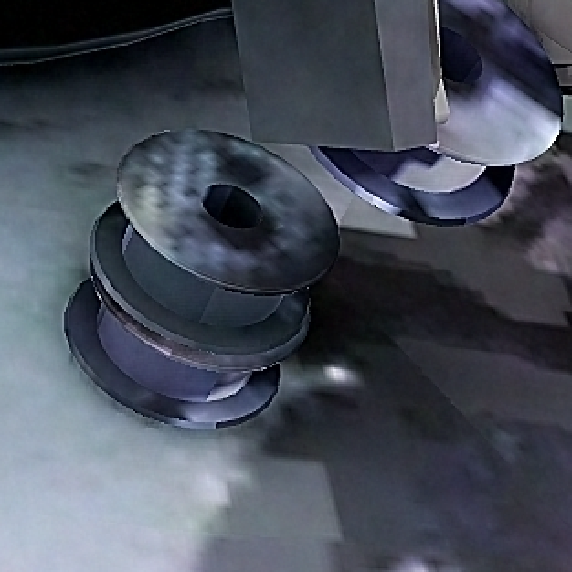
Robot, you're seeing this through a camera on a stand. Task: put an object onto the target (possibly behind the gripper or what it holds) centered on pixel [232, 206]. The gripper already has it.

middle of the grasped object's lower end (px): (398,123)
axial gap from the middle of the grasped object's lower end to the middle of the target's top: 23 mm
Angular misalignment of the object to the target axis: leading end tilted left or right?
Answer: left
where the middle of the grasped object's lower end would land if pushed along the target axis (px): (300,314)
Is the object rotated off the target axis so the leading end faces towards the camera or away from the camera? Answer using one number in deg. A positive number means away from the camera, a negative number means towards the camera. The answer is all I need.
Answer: 6
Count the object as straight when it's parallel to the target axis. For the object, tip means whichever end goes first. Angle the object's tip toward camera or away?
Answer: toward
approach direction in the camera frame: [-0.43, 0.68, 0.60]
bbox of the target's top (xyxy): [117, 126, 342, 290]
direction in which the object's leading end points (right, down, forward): [-0.52, 0.55, 0.65]
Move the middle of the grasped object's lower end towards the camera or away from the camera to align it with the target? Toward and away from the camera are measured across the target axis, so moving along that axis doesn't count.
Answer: away
